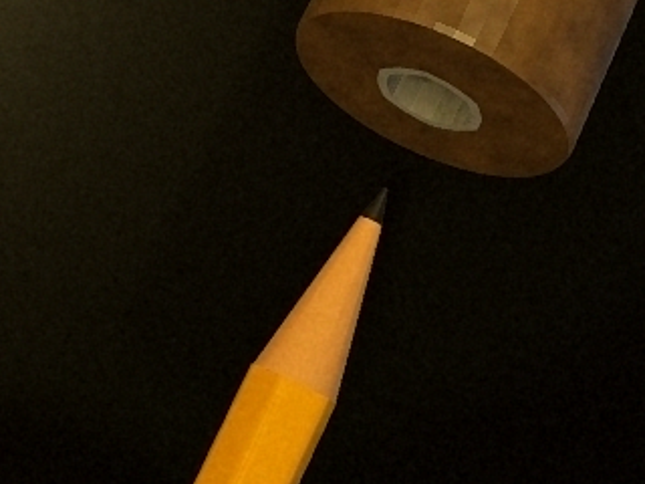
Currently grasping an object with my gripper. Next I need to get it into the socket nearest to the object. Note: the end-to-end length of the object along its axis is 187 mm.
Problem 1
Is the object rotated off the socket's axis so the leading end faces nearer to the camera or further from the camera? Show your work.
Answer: If it were straight, the object would be seen about 71° from end-on
It's seen about 78° from end-on
Its rear end leans 78 - 71 = 7° further from the camera, so its leading end points nearer to the camera
So: nearer
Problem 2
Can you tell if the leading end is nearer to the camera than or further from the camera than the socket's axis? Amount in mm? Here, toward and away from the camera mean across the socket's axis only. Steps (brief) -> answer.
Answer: Leading end at x=386, y=188, socket at x=428, y=100
Gap along the axis ≈ 10.2 mm
Pushed straight in, it lands at x=436, y=81
Its miss has a component of 20.2 px nearer to the camera
Scale that way ≈ 4.95 px/mm
Offset = 20.2 / 4.95 = 4.1 mm
So: 4.1 mm nearer
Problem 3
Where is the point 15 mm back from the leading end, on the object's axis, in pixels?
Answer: x=305, y=360
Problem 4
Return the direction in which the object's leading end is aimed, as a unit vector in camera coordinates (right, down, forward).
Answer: [0.43, -0.89, 0.16]
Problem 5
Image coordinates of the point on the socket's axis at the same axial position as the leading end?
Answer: x=379, y=203
